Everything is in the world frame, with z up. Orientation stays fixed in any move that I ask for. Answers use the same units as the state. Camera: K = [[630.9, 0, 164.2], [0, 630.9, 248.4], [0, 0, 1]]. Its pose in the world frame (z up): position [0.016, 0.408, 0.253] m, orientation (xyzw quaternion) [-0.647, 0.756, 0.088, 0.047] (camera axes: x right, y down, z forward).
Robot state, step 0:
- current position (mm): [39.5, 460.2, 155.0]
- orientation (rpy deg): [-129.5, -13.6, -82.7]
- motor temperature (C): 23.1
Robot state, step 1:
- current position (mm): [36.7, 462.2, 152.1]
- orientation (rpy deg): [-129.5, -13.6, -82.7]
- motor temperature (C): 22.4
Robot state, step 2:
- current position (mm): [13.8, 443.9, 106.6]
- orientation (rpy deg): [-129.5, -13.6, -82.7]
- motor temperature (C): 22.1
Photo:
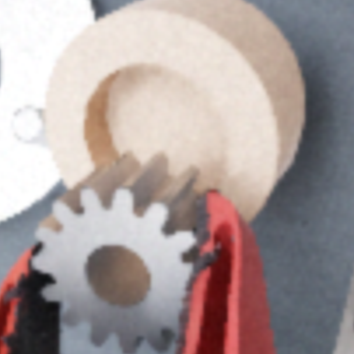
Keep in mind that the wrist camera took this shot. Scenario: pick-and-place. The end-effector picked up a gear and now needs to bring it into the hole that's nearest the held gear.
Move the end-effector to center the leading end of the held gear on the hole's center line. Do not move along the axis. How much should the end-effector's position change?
[14.5, 6.6, 4.4]
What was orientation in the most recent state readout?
[-129.5, -13.6, -82.7]
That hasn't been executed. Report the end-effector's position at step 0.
[39.5, 460.2, 155.0]
